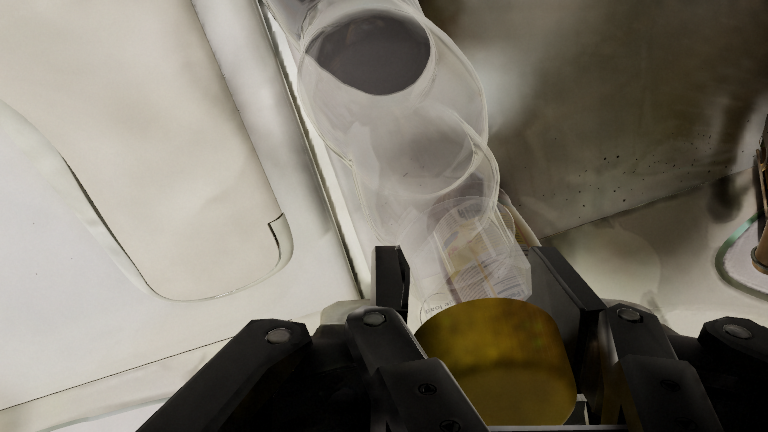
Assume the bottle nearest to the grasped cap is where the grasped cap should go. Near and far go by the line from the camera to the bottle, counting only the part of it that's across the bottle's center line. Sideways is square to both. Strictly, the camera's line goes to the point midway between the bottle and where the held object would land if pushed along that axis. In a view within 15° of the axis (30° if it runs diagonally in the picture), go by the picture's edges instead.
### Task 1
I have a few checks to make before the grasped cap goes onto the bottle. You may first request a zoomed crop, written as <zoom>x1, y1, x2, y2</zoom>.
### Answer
<zoom>330, 112, 650, 432</zoom>
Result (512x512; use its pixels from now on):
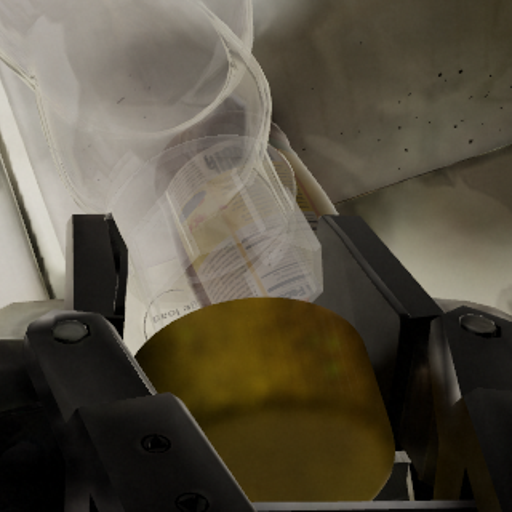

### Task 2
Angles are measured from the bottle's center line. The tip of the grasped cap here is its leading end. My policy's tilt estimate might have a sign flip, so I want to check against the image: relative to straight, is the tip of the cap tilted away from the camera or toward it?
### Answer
The tip is tilted away from the camera.

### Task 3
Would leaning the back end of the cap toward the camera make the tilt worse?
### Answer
Yes

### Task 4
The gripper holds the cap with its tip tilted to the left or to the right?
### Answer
The tip is tilted to the right.

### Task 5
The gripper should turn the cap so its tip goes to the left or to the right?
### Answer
So the tip goes to the left.
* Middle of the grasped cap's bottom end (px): (245, 377)
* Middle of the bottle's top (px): (238, 296)
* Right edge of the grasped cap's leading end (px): (364, 344)
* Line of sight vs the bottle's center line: 54°
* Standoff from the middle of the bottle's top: 14.0 mm
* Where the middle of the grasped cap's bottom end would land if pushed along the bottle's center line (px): (213, 304)
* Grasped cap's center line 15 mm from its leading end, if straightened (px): (284, 469)
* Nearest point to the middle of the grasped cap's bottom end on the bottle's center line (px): (272, 369)
